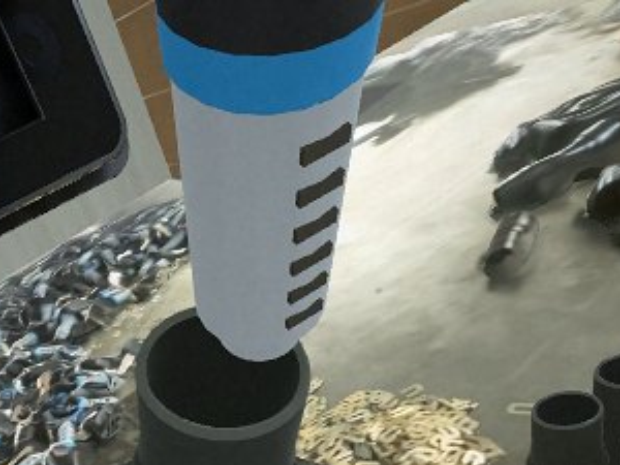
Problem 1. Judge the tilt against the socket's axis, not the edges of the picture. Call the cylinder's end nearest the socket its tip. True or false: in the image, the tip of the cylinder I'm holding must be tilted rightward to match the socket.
False

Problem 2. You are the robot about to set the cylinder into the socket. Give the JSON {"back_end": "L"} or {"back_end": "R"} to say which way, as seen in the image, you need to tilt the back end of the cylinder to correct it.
{"back_end": "R"}

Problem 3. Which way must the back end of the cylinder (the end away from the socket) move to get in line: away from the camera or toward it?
Away from the camera

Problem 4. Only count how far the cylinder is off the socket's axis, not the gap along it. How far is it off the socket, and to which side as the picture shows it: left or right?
3.7 mm to the right

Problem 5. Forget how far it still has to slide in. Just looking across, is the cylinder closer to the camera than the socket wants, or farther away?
farther away

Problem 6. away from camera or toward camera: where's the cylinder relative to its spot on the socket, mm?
away from camera, 4.6 mm
